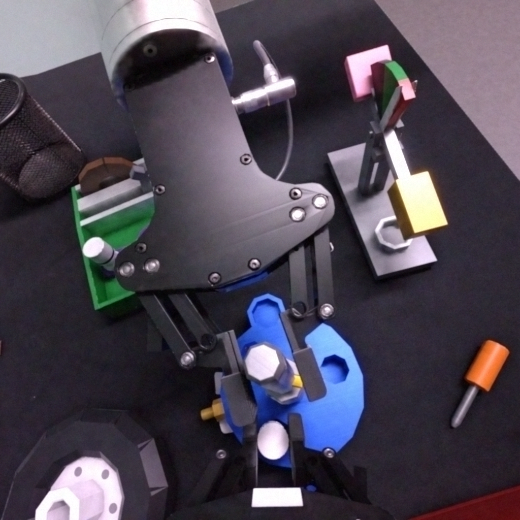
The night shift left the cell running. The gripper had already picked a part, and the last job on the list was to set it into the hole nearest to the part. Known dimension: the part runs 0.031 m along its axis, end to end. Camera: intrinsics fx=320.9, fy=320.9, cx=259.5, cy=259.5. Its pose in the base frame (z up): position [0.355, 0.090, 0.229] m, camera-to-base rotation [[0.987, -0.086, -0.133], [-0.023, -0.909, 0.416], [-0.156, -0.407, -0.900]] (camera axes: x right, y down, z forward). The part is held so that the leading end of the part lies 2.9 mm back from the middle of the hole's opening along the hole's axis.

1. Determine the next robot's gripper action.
Tilt the part's back end 8 degrees left, pivoting on its leading end. Move the part 0.21 cm right. Then slide it straight in.
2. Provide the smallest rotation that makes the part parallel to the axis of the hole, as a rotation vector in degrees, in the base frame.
[0, -8, 0]
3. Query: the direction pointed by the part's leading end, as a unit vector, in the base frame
[-0.13, 0.00, -0.99]
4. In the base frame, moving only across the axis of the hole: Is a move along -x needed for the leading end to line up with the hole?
No
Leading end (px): (272, 436)
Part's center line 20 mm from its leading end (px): (272, 439)
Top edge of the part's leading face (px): (272, 420)
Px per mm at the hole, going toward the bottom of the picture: 1.7
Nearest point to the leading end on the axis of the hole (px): (275, 435)
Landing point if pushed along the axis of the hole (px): (272, 435)
